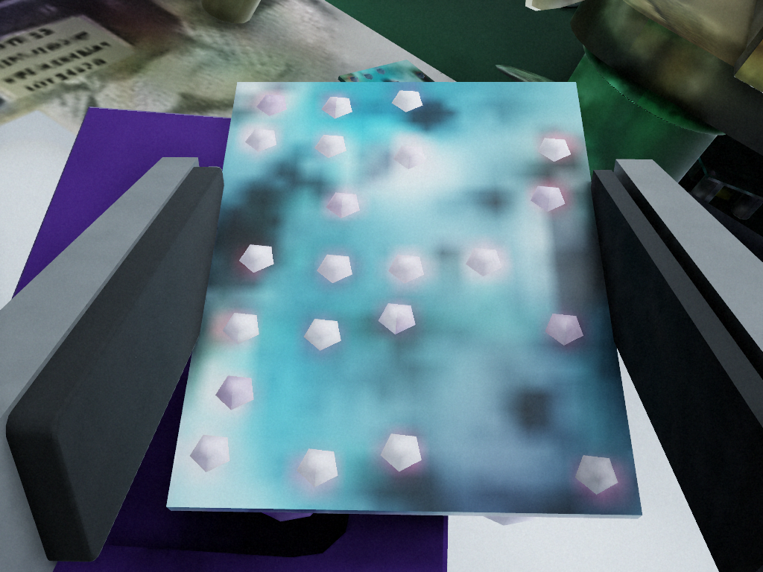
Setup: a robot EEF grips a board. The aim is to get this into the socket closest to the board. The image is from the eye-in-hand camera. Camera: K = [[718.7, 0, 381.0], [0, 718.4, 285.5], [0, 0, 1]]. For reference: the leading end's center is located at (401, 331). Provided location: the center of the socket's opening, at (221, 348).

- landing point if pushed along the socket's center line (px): (400, 340)
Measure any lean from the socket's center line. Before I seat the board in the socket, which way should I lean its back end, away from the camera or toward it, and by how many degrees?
Away from the camera, by 1.7 degrees.
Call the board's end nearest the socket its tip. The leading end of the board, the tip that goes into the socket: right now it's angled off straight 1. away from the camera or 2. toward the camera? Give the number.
1
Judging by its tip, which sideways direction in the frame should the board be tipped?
Left
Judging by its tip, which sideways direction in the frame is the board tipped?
Right
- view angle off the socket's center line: 28.6°
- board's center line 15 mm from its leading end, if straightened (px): (409, 266)
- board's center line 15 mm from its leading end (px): (401, 270)
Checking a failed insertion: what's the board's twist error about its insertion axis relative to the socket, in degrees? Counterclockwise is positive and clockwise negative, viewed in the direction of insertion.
1.9°
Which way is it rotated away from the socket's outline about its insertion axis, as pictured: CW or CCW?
CCW
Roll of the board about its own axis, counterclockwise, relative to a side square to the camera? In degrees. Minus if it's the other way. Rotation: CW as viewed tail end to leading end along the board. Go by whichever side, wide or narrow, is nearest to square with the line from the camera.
-1.1
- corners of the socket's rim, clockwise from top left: (129, 187), (378, 206), (345, 564), (13, 538)
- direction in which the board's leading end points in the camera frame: [0.02, 0.50, 0.87]
